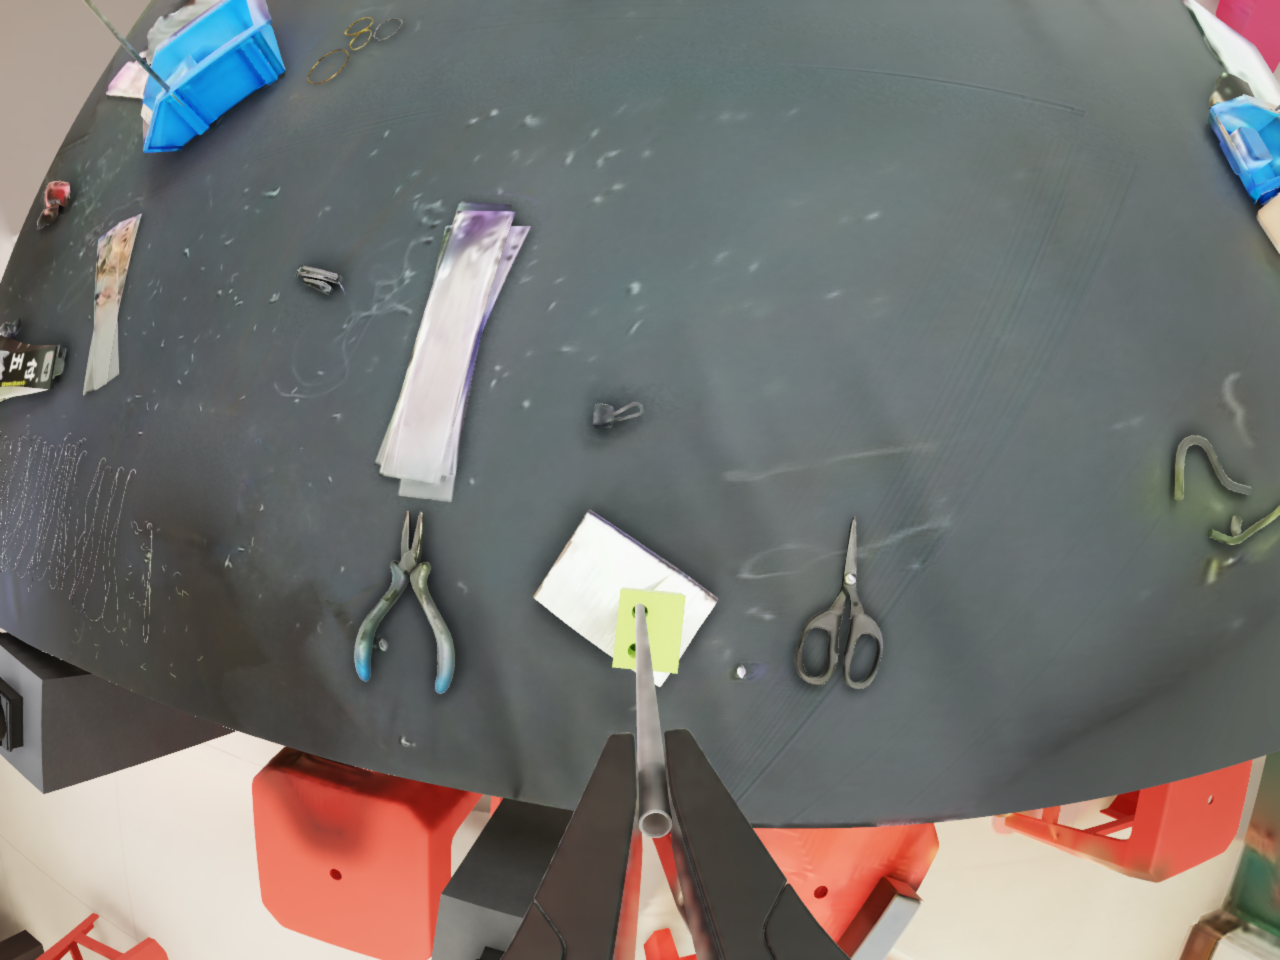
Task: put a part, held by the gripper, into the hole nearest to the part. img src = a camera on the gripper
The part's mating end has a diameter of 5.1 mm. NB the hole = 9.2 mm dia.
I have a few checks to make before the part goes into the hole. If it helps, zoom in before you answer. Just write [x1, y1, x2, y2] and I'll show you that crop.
[580, 560, 680, 660]
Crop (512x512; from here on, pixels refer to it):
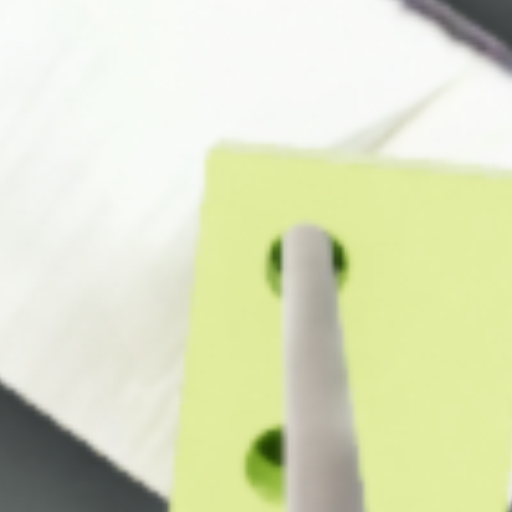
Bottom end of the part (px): (306, 246)
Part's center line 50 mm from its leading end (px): (311, 327)
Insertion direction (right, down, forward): [0.01, 0.15, 0.99]
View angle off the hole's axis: 4°
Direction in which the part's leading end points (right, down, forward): [-0.01, 0.07, 1.00]
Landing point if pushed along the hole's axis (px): (308, 232)
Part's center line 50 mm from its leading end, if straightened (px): (301, 282)
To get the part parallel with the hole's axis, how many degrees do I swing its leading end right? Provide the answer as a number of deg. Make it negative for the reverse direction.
1
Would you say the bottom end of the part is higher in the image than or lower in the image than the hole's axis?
Higher
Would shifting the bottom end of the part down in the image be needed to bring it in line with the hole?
Yes
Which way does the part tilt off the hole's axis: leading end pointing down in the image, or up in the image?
Up
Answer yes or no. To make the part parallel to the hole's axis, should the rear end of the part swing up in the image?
Yes
